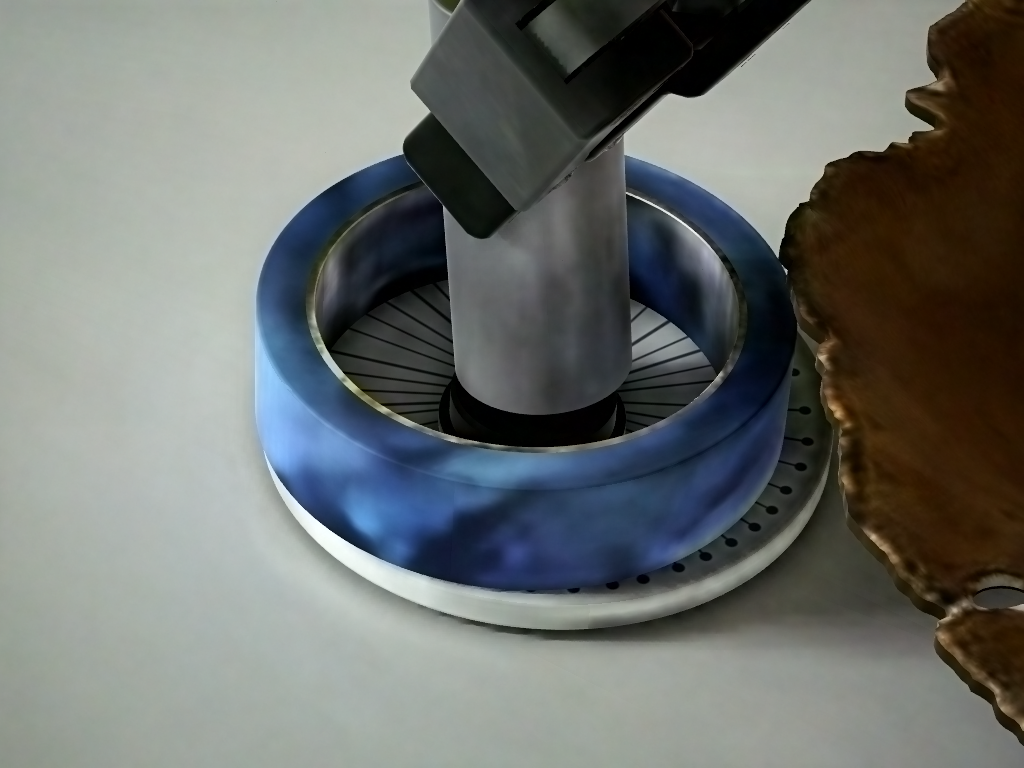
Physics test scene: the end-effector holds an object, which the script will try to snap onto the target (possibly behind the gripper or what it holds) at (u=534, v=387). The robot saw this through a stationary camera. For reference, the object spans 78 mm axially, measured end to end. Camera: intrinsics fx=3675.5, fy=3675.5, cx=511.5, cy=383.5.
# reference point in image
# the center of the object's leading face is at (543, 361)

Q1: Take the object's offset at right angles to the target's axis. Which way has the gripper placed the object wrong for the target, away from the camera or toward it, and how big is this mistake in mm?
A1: Away from the camera, 3.5 mm.
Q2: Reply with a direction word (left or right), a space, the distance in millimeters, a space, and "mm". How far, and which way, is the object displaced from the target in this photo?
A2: right 1.3 mm
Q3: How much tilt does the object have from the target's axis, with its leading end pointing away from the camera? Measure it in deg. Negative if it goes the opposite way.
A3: -4.8
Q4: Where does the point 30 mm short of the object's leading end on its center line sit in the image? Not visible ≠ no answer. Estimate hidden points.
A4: (535, 220)
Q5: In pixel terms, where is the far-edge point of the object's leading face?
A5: (547, 309)
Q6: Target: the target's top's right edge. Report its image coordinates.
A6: (618, 392)
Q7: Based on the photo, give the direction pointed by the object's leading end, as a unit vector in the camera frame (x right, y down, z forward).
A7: [0.05, 0.80, 0.60]
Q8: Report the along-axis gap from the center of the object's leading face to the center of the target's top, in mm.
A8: 3.2 mm
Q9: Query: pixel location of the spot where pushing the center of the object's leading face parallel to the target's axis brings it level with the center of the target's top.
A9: (542, 374)
